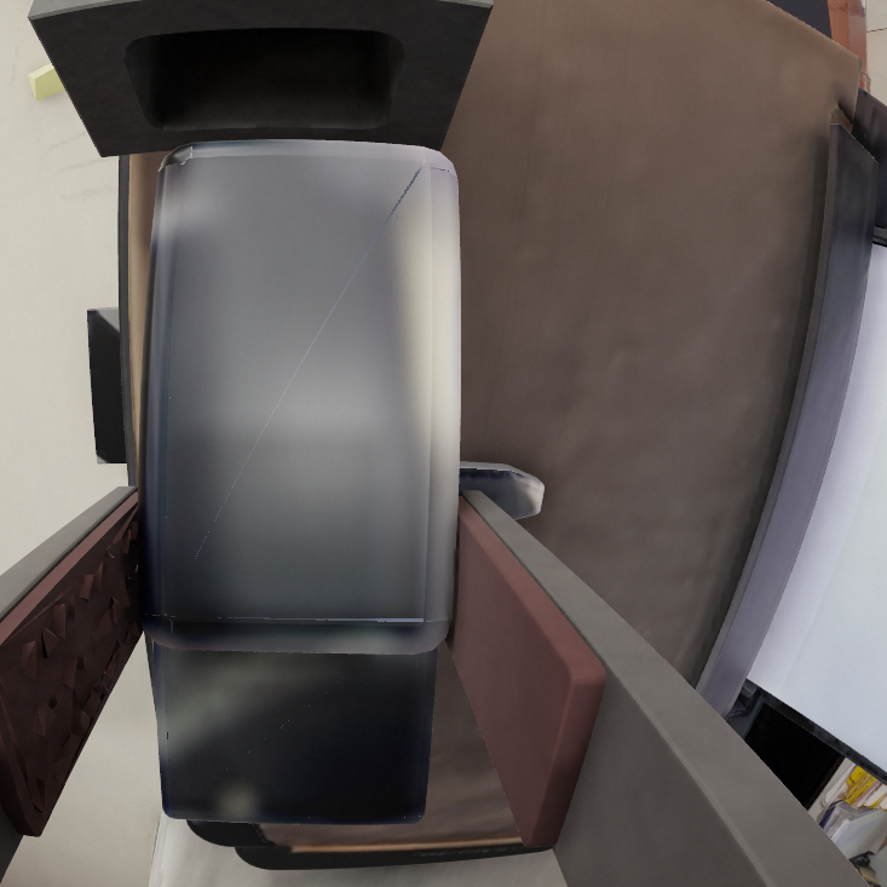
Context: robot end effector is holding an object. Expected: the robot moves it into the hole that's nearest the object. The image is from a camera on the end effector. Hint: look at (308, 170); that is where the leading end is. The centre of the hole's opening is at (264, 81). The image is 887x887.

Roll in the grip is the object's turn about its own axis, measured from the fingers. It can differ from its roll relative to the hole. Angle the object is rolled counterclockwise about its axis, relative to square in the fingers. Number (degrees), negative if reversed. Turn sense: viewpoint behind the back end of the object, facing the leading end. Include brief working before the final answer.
Across its leading end, its midline runs from (184, 173) to (433, 178)
Square in the fingers, that would run from (184, 173) to (433, 178)
So it's rolled about 0°
So: 0

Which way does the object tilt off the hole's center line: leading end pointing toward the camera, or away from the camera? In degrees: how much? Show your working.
If it were straight, the object would be seen about 55° from end-on
It's seen about 60° from end-on
Its back end leans 60 - 55 = 5° away from the camera, so its leading end points toward the camera
So: Toward, 5°
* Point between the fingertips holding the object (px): (297, 550)
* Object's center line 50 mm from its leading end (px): (299, 469)
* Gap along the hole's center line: 20.2 mm
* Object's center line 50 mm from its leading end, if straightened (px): (301, 466)
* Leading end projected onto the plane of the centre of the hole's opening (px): (311, 84)
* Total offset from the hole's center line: 8.2 mm
